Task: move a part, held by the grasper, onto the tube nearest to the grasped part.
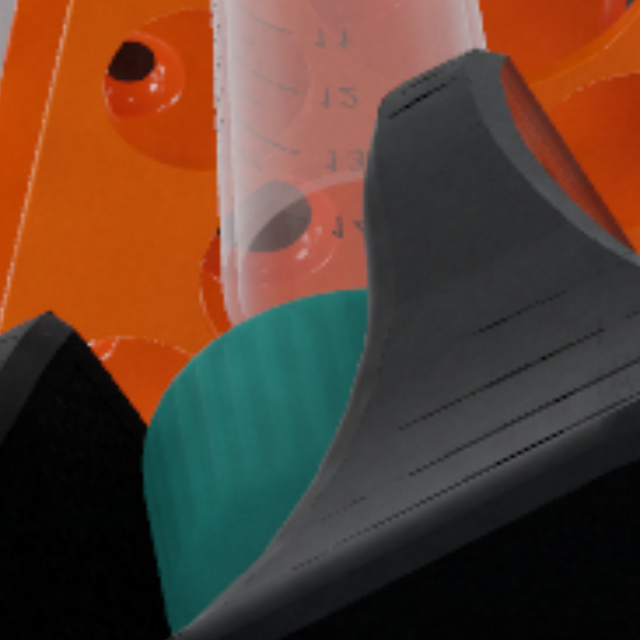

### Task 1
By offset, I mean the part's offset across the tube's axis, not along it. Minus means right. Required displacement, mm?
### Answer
-2.1 mm
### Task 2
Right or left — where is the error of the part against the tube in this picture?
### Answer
Left
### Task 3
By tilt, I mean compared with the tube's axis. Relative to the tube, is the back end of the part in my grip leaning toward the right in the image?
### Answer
Yes
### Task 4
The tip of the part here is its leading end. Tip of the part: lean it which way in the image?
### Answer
Right
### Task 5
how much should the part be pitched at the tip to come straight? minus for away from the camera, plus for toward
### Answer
+1.5°
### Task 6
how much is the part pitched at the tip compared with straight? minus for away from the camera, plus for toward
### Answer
-1.5°
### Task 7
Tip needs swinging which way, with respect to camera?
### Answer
Toward the camera.
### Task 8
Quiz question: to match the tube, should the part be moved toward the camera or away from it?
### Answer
Away from it
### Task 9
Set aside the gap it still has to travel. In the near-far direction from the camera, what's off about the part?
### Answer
It's too near the camera.
